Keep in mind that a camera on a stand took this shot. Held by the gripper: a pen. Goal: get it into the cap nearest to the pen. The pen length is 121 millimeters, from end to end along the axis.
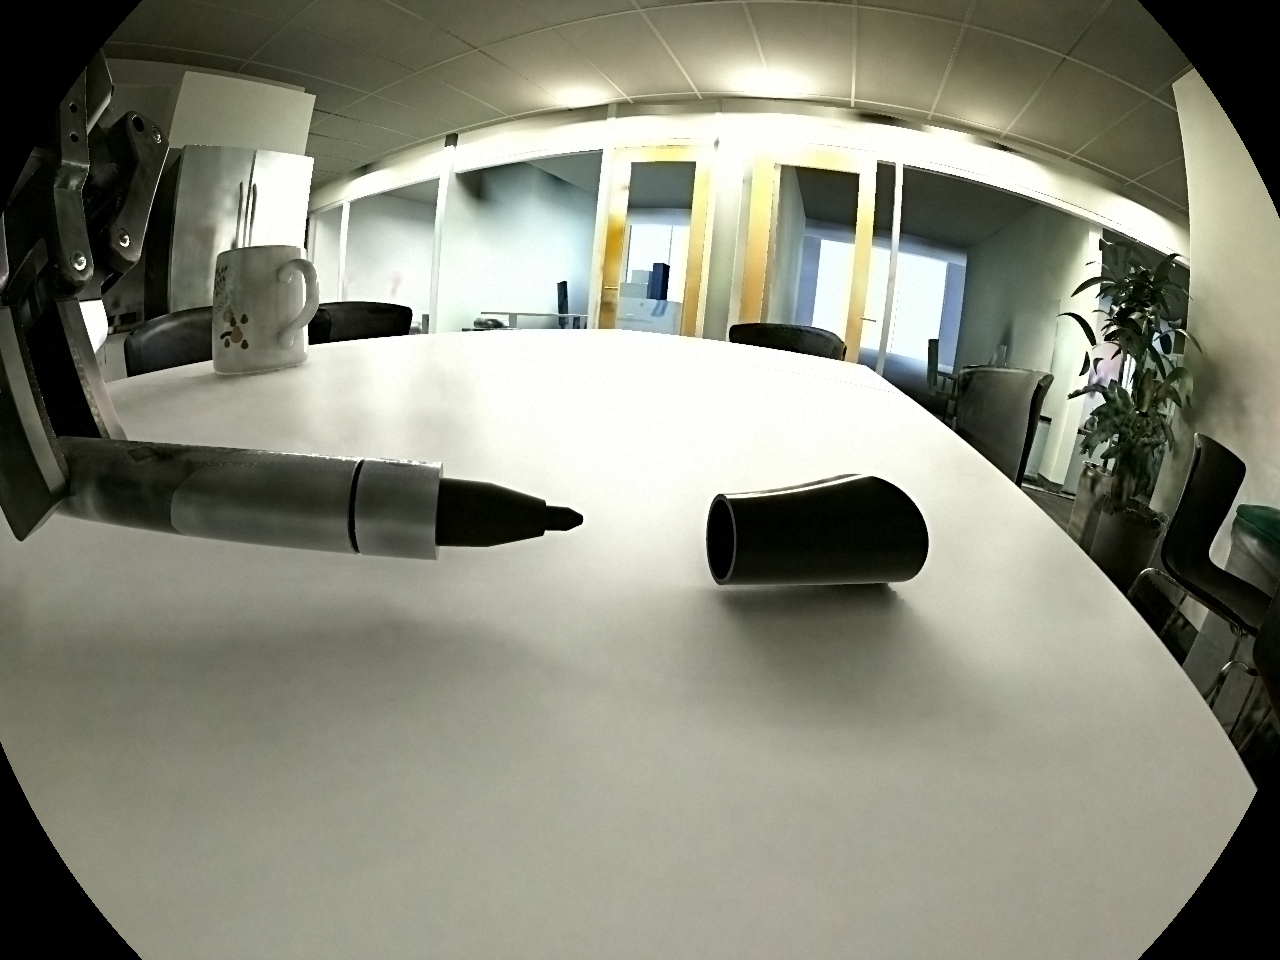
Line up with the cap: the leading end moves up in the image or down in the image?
down
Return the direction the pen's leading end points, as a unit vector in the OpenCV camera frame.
[0.94, 0.07, 0.34]
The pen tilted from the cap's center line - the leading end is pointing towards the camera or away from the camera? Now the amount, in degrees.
away, 11°
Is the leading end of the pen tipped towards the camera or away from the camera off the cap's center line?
away
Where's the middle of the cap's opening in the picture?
(720, 539)
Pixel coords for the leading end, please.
(583, 519)
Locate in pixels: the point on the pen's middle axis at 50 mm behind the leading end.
(287, 499)
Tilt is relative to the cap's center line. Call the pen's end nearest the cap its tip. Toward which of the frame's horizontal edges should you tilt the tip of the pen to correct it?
Toward the top edge
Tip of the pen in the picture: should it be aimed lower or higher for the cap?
higher
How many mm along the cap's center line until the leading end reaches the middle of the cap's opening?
22.9 mm
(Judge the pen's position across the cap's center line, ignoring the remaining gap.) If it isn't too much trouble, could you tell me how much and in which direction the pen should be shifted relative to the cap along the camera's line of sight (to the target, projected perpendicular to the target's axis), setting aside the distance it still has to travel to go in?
2.4 mm toward the camera
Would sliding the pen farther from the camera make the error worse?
Yes
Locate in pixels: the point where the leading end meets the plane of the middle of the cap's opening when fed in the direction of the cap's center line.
(715, 520)
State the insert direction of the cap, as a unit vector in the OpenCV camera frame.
[0.99, 0.02, 0.16]
